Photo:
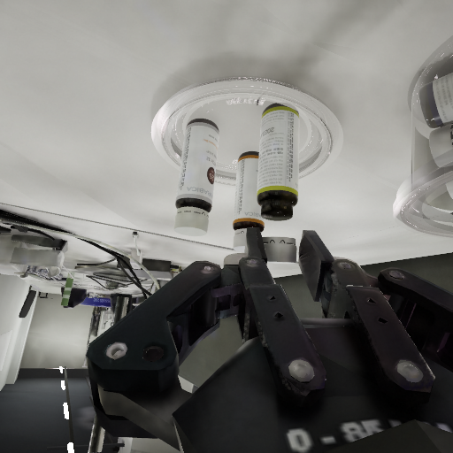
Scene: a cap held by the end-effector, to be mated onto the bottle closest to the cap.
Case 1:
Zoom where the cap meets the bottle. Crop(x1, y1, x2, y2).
crop(240, 180, 340, 280)
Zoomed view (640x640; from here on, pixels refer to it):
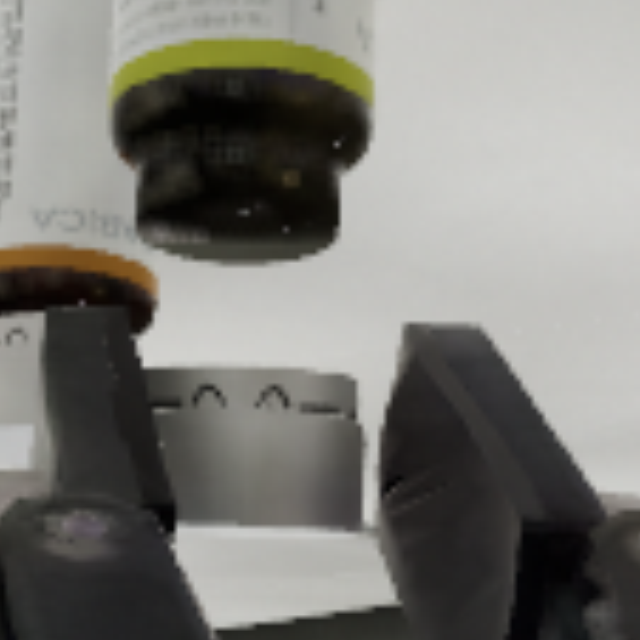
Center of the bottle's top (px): (236, 232)
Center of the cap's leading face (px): (238, 377)
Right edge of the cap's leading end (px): (358, 380)
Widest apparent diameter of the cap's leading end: 237 px
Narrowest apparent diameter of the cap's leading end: 24 px
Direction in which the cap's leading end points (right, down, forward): [0.04, -0.99, 0.14]
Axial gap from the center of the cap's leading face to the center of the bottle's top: 13.6 mm
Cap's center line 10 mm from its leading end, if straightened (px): (234, 488)
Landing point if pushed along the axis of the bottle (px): (242, 232)
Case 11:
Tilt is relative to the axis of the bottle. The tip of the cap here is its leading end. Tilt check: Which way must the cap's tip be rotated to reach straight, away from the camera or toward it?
The tip must be rotated 10° away from the camera.
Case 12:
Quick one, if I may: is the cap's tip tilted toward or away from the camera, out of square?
Toward
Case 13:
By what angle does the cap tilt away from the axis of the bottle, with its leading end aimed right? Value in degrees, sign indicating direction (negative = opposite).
-1
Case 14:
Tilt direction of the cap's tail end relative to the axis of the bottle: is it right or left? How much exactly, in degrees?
Right, 1°
